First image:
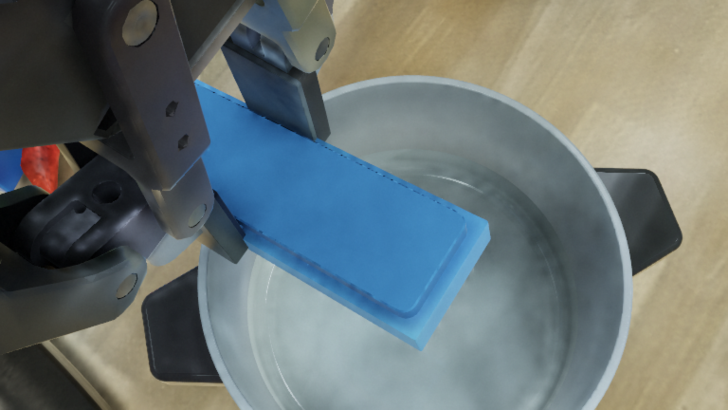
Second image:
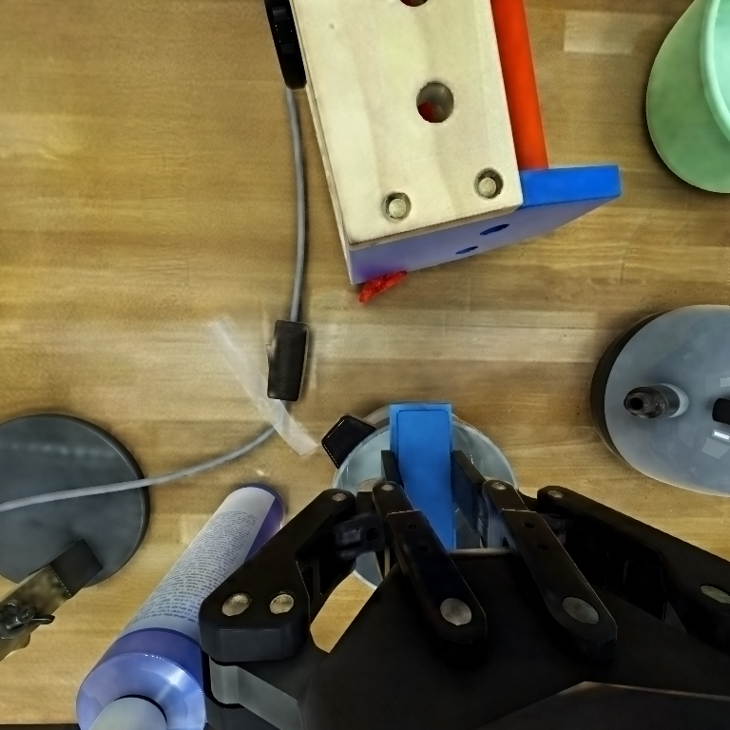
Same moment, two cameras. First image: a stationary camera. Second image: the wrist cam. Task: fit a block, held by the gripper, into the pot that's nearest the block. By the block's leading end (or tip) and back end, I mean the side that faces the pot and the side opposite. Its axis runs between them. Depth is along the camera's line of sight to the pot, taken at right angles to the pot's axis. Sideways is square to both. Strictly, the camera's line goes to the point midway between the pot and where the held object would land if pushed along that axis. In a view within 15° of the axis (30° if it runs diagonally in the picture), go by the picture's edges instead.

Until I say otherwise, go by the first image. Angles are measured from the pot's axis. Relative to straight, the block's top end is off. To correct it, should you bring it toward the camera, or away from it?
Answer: toward

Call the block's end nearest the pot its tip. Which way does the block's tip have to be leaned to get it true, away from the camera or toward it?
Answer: Away

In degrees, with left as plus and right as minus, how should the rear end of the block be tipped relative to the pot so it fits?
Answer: -7.8°

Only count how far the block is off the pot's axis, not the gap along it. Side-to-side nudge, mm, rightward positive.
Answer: 27.1 mm

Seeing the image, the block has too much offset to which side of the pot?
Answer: The left

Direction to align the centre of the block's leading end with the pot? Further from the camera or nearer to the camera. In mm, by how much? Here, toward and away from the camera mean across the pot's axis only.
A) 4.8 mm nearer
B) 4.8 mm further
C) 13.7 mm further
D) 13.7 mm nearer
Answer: D

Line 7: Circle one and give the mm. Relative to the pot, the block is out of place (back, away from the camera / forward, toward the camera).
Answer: Back, away from the camera, 13.7 mm
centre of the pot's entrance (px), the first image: [411, 265]
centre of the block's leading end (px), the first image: [296, 206]
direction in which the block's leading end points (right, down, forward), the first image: [0.21, 0.43, 0.88]
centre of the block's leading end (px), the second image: [420, 493]
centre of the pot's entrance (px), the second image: [424, 512]
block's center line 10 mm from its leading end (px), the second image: [423, 499]
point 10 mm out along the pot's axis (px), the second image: [428, 522]
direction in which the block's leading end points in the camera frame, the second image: [-0.02, 0.08, 1.00]
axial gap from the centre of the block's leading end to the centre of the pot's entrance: 28.7 mm
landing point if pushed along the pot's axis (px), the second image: [410, 469]
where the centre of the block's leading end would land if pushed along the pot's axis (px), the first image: [310, 240]
